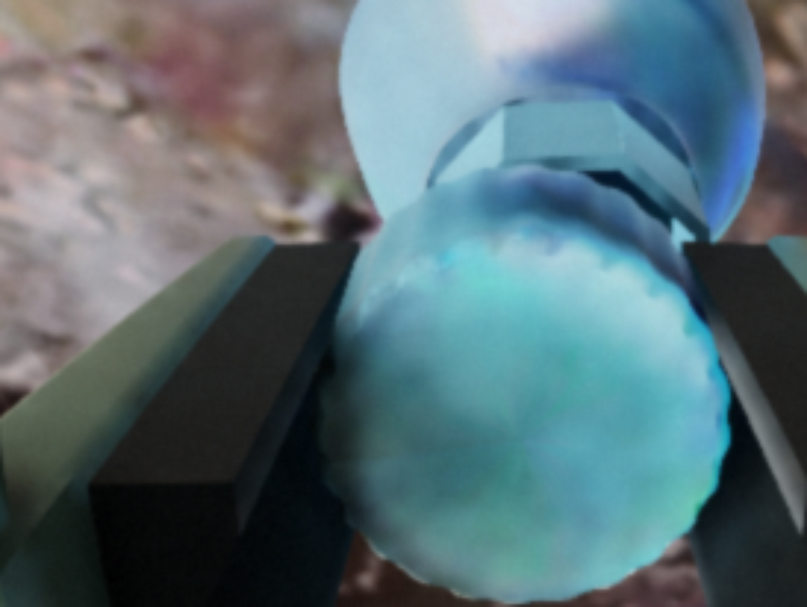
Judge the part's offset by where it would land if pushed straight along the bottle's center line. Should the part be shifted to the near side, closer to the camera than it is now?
Yes
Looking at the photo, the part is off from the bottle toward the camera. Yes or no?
No
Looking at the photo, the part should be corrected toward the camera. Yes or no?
Yes
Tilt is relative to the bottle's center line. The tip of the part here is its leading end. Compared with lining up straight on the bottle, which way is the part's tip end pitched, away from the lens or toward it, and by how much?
Away from the lens, 5°
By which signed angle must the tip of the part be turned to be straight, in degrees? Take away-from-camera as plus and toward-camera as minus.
-5°
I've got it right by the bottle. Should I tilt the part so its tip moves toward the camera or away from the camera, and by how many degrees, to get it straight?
Tip toward the camera, 5°
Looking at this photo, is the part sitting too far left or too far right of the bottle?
It's sitting too far left.
